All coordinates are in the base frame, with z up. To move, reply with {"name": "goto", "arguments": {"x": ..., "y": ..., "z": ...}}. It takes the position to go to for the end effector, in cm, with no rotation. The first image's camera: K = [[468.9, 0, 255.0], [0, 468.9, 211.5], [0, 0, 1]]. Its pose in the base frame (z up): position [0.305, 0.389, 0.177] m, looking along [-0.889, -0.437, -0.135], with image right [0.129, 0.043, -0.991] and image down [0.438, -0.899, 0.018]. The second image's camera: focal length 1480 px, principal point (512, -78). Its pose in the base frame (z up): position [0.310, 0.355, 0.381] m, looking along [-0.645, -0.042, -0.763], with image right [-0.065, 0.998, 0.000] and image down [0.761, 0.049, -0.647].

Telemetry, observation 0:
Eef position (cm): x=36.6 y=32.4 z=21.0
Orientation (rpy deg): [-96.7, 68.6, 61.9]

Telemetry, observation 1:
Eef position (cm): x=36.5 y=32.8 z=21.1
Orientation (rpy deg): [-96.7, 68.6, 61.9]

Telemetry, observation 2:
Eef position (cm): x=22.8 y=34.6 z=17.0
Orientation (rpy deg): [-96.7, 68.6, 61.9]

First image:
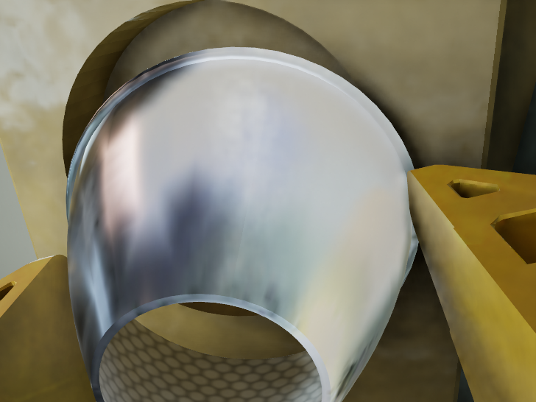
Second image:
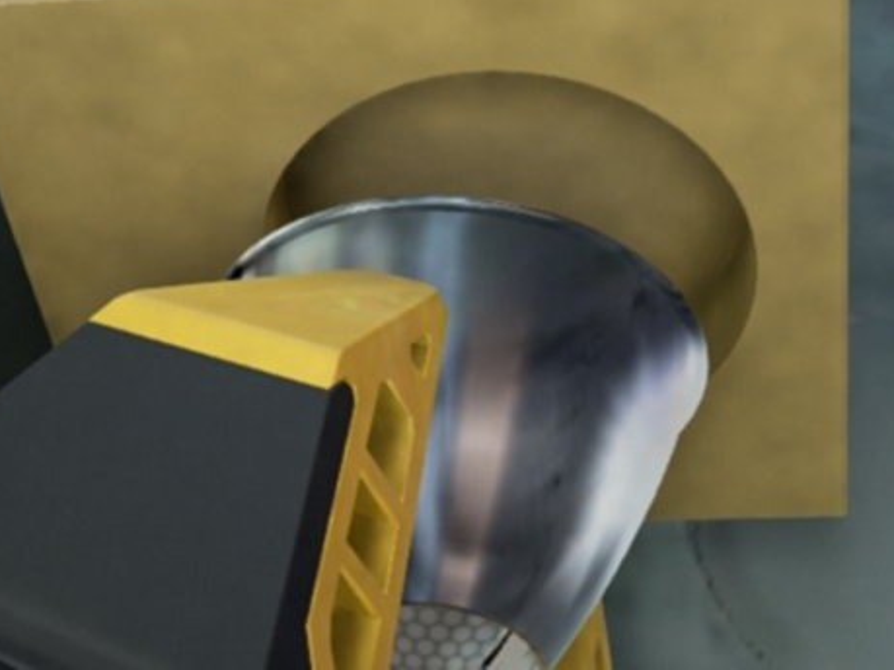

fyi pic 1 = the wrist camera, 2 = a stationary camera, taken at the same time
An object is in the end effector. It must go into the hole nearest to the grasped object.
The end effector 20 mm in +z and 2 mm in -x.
{"name": "goto", "arguments": {"x": 22.6, "y": 34.6, "z": 19.0}}
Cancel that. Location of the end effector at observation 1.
x=36.5 y=32.8 z=21.1
